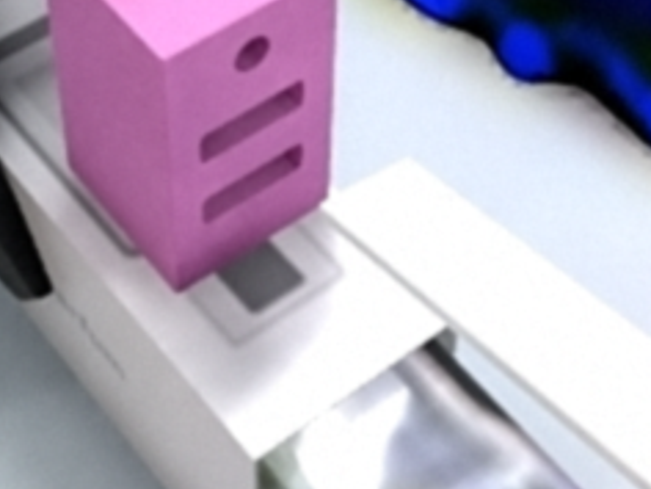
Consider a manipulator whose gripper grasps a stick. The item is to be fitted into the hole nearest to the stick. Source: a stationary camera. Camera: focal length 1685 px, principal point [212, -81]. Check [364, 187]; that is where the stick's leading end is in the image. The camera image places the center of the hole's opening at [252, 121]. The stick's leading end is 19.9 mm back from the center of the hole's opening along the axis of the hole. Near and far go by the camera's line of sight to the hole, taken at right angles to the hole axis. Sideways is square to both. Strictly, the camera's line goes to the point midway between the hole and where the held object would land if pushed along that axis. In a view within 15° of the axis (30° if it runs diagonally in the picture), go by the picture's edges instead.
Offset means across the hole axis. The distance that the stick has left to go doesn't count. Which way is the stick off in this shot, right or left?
It's off to the right.
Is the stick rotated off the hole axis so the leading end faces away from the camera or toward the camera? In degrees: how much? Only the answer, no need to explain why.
away, 17°
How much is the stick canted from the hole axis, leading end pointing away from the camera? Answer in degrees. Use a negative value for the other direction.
+17
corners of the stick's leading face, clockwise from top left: [317, 203], [408, 155], [411, 172], [320, 220]
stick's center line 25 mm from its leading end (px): [474, 274]
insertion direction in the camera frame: [-0.59, -0.55, 0.60]
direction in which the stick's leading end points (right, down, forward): [-0.50, -0.33, 0.80]
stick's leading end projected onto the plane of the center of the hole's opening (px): [279, 102]
